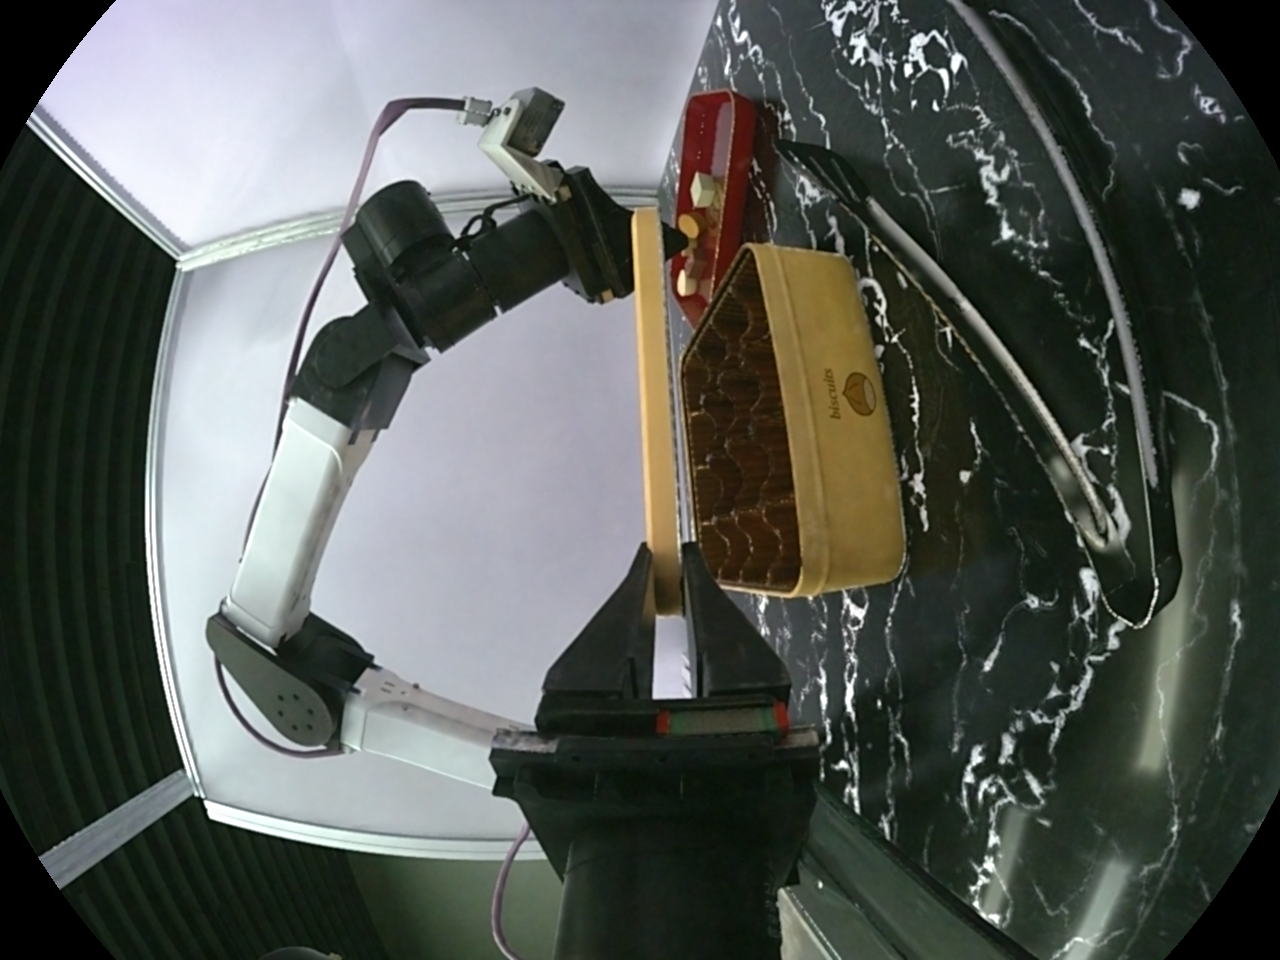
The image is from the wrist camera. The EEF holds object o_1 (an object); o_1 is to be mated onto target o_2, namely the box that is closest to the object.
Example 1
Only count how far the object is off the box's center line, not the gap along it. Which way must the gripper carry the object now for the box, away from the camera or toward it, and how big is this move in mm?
Away from the camera, 20.8 mm.

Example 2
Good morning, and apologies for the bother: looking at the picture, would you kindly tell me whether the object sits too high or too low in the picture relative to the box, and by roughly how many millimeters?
Too high, by 8.2 mm

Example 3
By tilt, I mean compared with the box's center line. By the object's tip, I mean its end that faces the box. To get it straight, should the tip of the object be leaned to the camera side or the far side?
Lean it 13° to the far side.
